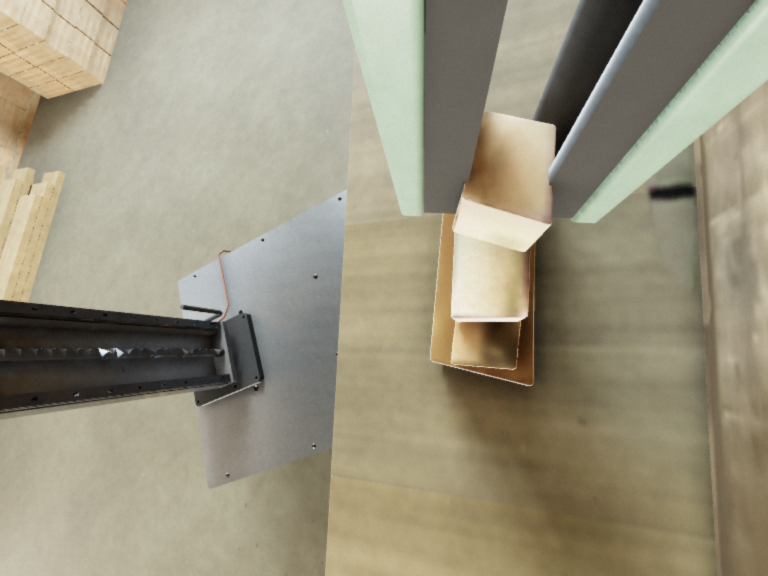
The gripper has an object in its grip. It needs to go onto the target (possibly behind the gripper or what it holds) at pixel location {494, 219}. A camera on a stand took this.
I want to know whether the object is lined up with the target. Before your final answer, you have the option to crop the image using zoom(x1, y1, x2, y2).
zoom(340, 50, 700, 410)
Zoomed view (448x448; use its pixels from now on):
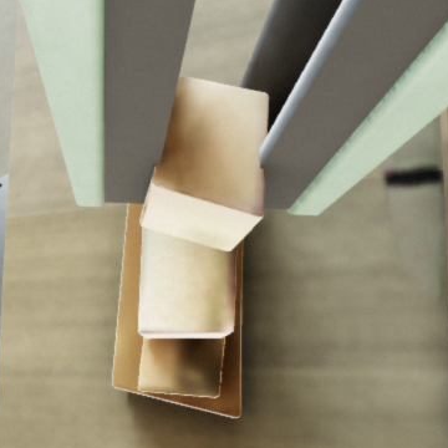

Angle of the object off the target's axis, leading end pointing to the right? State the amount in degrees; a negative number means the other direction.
-10

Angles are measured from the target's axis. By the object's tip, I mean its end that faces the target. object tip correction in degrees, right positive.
10

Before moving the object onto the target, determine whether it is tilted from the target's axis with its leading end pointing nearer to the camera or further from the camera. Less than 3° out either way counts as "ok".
Nearer

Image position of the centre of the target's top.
[192, 210]

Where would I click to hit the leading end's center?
[193, 189]

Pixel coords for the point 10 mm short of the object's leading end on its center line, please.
[209, 149]

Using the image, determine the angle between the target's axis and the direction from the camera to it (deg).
23

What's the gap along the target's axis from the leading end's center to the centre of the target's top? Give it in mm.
9 mm

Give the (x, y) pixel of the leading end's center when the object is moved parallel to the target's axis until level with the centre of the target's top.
[191, 210]
